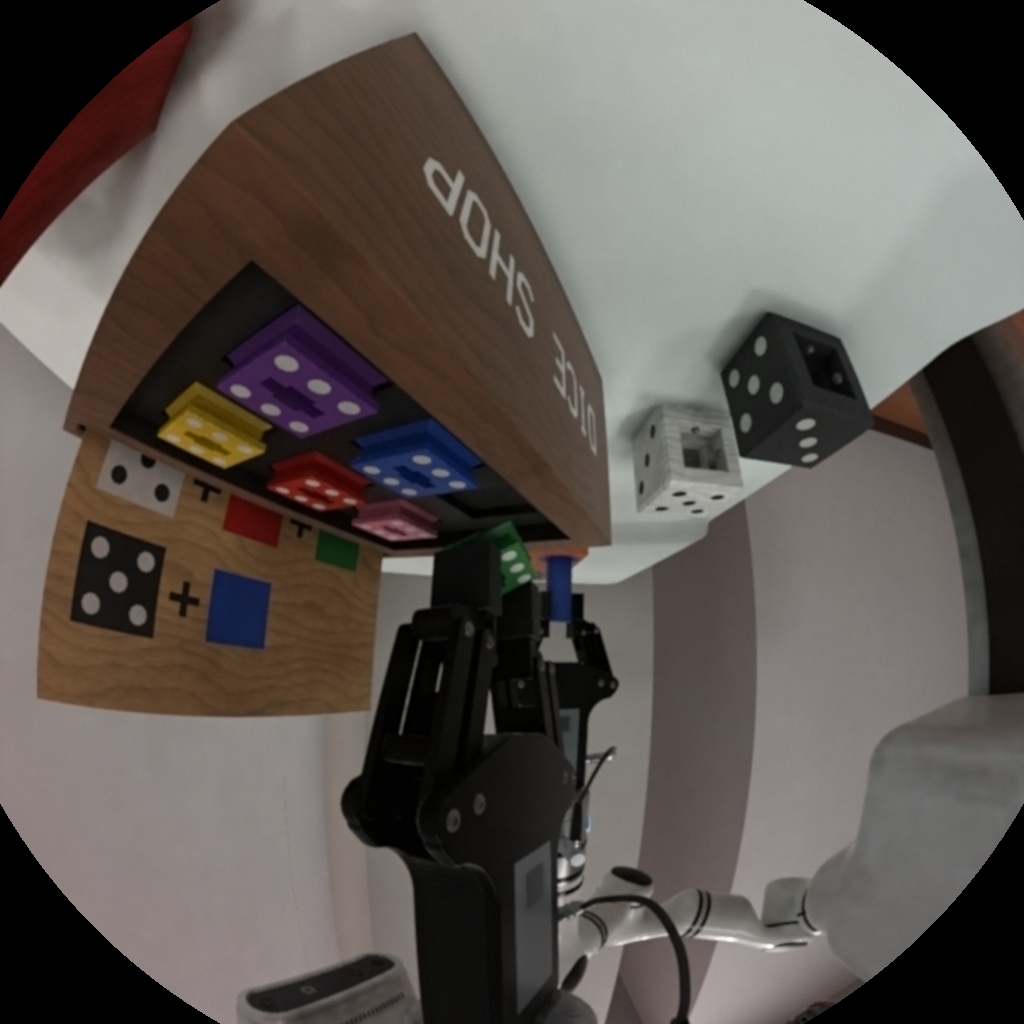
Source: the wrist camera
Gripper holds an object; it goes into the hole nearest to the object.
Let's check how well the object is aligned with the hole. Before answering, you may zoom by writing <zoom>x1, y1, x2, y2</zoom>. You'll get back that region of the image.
<zoom>400, 410, 620, 630</zoom>
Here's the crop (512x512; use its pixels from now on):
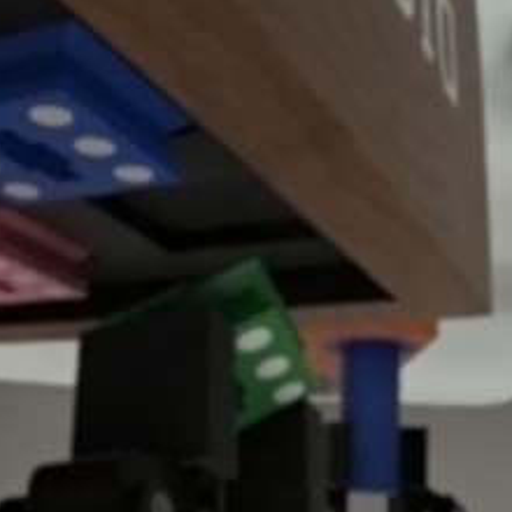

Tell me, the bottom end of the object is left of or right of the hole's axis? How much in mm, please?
0.4 mm left

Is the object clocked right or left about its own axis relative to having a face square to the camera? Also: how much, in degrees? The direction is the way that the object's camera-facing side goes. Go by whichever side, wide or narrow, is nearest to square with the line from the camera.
10° left

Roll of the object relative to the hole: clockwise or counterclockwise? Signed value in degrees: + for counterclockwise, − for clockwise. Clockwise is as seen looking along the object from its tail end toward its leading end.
-9

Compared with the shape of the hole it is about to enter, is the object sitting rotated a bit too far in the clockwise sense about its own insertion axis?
Yes

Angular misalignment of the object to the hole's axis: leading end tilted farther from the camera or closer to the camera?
Farther

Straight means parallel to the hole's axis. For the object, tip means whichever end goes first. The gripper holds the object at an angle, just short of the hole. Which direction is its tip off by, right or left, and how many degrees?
Left, 19 degrees

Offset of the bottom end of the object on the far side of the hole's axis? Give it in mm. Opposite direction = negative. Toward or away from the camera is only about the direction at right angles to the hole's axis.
-4.3

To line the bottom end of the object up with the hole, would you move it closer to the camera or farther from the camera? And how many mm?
4.3 mm farther
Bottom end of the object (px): (195, 330)
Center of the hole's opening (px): (205, 218)
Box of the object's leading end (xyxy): [81, 247, 295, 399]
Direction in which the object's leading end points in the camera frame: [-0.31, -0.72, 0.62]
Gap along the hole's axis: 18.5 mm
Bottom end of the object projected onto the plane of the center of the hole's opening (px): (203, 208)
